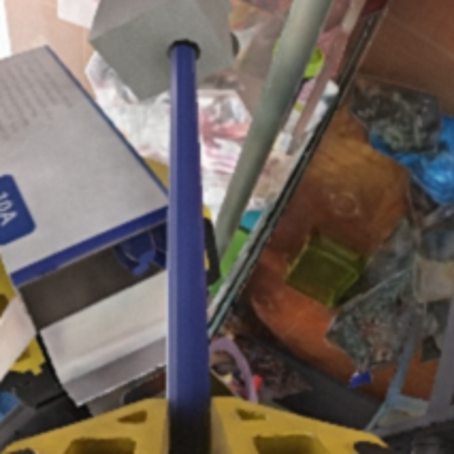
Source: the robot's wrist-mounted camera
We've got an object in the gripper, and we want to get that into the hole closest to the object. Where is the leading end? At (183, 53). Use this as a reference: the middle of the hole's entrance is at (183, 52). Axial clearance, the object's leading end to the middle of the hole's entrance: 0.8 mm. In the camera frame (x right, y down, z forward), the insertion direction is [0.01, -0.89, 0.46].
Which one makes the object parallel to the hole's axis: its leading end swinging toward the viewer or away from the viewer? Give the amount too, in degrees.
away, 6°
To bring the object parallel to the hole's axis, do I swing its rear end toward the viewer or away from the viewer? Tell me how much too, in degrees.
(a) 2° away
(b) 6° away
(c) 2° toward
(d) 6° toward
d
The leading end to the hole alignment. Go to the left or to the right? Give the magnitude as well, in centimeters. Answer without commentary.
right, 0.02 cm
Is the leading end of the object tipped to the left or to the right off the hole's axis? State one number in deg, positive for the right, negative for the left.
-1
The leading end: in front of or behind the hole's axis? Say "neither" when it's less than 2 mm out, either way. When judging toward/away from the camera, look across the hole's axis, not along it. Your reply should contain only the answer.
neither
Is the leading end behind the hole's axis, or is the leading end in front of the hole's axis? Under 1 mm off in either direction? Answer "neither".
neither
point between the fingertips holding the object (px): (190, 416)
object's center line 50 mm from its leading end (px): (185, 182)
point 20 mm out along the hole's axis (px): (183, 91)
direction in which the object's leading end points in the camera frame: [-0.01, -0.94, 0.35]
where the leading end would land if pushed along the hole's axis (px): (183, 51)
